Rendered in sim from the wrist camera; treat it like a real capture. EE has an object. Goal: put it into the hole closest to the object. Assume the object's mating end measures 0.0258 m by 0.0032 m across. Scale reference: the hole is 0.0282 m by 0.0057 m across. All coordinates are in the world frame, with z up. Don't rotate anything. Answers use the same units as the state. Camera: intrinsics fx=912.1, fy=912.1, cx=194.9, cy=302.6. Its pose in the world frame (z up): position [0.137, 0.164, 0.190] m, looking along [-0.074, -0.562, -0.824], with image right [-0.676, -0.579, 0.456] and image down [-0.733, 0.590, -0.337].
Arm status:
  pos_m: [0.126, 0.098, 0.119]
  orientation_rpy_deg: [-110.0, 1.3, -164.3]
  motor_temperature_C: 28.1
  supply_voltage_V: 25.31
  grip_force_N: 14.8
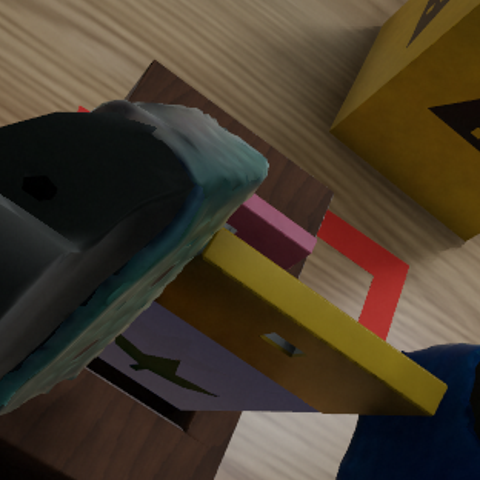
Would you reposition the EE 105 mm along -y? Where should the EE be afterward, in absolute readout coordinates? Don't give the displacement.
[0.126, -0.007, 0.119]
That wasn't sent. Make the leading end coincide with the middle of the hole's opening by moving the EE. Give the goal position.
[0.125, 0.098, 0.117]
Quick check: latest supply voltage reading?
25.31 V
